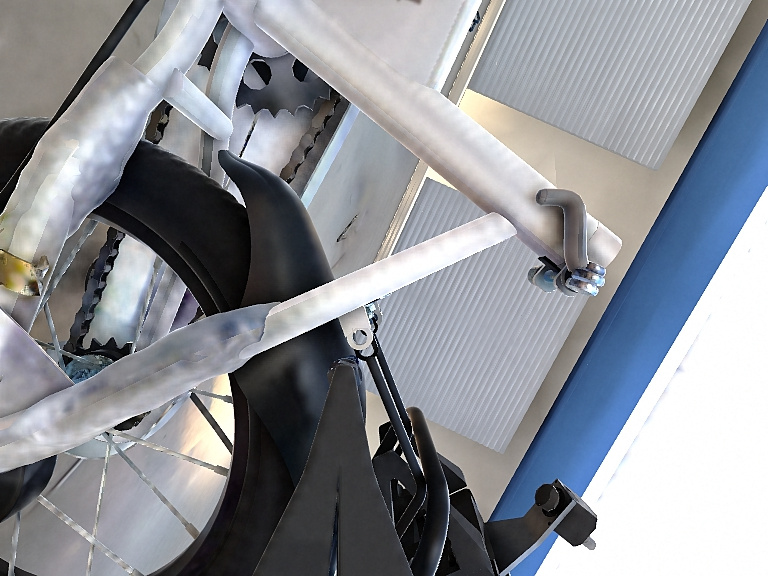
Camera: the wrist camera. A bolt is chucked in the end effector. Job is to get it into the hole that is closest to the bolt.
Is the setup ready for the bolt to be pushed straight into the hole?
No. Move the bolt 4.2 mm up in the image. Then guide it straight in.
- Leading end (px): [351, 362]
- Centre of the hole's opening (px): [359, 337]
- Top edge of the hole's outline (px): [359, 329]
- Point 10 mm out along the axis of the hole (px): [357, 342]
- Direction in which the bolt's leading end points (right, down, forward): [0.04, -0.05, 1.00]
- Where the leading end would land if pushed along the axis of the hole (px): [359, 346]
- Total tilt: 1.1°
